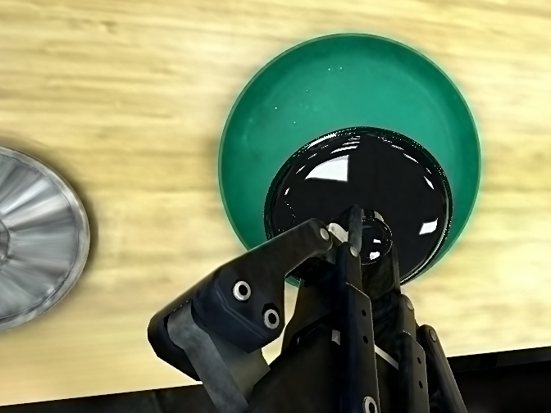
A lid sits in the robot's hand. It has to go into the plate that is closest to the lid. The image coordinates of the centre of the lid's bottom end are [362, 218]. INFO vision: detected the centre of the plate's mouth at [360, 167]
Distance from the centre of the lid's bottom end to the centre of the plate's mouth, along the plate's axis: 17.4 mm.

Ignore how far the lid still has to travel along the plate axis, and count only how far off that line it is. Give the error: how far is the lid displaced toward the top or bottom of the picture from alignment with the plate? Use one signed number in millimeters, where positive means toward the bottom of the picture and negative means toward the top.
+31.0 mm
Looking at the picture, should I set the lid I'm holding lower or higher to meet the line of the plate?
higher
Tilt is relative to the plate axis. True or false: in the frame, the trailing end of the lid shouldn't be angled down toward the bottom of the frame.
True
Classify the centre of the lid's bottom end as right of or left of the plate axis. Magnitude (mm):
Left, 1.6 mm
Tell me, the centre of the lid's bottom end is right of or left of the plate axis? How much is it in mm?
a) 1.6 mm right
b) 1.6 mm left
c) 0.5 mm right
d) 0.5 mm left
b
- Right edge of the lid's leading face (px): [451, 215]
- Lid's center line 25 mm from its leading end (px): [366, 240]
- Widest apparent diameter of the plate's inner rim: 259 px
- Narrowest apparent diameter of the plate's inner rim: 254 px
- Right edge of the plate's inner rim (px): [479, 165]
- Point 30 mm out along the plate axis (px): [367, 172]
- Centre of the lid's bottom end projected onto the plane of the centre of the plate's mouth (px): [358, 211]
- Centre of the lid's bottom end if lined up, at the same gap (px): [364, 170]
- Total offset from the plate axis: 31.1 mm
